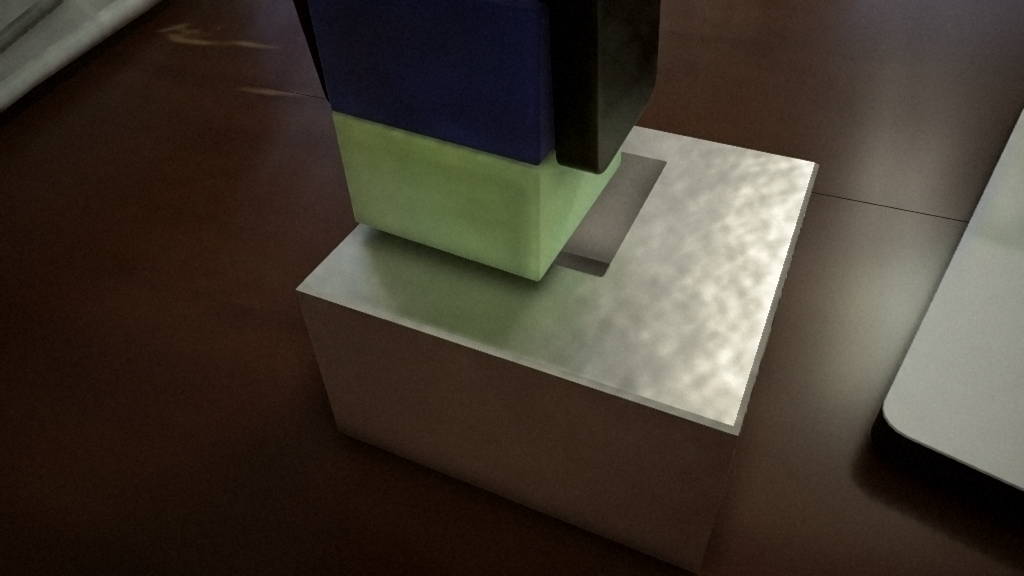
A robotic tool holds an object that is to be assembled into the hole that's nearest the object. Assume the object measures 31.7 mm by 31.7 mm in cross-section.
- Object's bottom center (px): (492, 193)
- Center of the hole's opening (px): (543, 191)
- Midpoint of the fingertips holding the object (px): (489, 107)
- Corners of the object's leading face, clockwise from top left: (354, 222), (456, 123), (620, 165), (539, 283)
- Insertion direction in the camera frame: [0.03, 0.74, 0.68]
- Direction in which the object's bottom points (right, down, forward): [0.03, 0.72, 0.69]
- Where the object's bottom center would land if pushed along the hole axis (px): (493, 201)
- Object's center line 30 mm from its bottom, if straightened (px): (482, 10)
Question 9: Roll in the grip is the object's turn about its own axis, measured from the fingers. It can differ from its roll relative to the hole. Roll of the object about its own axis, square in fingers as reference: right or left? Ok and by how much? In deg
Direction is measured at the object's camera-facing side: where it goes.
0°
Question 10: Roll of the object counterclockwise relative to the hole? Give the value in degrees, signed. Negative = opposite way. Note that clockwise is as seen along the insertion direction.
-2
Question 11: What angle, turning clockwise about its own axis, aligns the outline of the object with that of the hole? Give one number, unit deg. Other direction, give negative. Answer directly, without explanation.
-2
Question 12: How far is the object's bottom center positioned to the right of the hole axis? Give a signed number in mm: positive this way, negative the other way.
-8
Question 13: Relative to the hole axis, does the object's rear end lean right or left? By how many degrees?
0°
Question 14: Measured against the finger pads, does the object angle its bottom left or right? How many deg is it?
Left, 1°
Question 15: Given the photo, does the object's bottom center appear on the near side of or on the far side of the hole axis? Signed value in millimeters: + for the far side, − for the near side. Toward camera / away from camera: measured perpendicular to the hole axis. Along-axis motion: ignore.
-2
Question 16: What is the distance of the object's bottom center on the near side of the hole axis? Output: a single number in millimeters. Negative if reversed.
2
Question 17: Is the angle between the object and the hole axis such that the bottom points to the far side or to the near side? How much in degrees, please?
Far side, 1°
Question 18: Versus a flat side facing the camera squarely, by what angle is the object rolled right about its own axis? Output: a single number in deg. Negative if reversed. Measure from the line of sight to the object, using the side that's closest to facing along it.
-30
